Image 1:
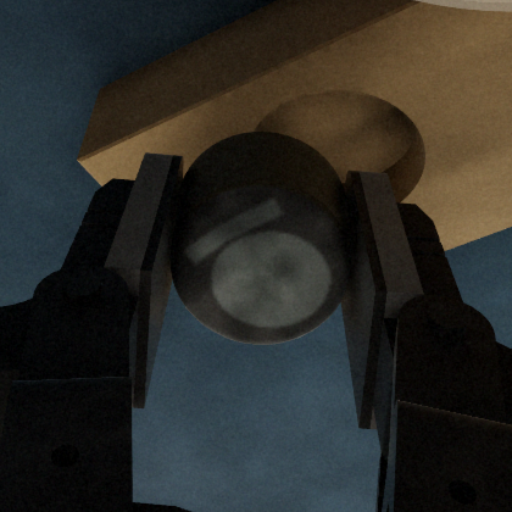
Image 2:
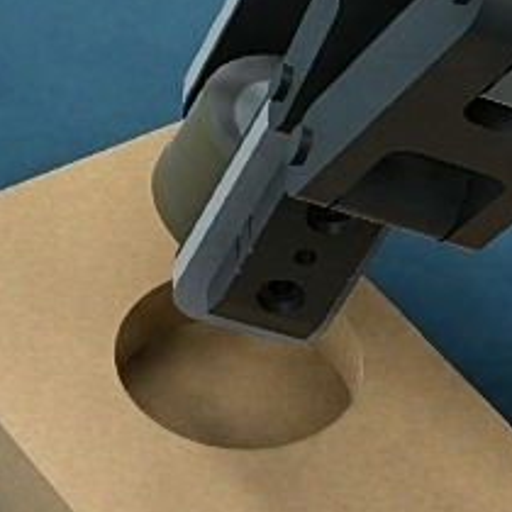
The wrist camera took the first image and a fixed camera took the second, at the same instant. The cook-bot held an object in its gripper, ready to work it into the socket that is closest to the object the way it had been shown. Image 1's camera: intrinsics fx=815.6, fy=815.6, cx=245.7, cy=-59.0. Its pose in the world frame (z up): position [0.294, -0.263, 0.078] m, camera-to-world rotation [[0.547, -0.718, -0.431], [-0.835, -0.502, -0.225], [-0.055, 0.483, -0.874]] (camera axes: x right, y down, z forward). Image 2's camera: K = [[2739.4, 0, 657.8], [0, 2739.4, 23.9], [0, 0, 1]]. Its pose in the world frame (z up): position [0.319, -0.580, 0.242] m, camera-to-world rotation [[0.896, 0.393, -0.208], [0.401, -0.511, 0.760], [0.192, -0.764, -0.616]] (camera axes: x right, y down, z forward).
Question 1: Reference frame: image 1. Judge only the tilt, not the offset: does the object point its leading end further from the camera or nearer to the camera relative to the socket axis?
further

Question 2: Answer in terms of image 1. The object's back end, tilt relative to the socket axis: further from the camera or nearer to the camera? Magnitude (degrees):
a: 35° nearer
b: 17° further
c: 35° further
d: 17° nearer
d

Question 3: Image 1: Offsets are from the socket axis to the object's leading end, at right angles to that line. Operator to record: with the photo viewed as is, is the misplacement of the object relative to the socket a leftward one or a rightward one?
Leftward

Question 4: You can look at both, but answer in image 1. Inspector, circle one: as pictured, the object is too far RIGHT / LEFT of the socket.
Left

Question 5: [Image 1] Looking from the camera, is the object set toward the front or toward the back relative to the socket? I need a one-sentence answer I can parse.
It is set toward the front.

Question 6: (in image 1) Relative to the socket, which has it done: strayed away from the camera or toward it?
toward

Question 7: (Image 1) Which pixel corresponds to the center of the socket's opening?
(335,159)

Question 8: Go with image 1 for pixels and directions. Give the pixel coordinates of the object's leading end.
(261,209)

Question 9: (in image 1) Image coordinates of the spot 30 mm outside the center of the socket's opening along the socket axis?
(343,290)

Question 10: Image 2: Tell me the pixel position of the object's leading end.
(253,212)

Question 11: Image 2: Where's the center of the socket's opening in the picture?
(240,356)

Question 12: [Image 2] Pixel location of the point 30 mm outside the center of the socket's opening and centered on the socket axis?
(262,201)

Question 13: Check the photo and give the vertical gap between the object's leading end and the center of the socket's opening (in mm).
14.5

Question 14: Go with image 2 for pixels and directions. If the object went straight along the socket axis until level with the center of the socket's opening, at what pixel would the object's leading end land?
(243,285)

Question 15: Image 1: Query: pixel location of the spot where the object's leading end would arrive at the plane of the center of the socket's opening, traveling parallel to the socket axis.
(264,152)

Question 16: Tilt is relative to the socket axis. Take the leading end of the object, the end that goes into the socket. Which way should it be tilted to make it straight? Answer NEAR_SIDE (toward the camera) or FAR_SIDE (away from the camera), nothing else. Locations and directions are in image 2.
FAR_SIDE

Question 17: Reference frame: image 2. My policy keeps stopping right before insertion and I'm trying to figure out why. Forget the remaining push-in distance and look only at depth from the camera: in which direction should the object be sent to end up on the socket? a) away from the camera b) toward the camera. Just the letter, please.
b
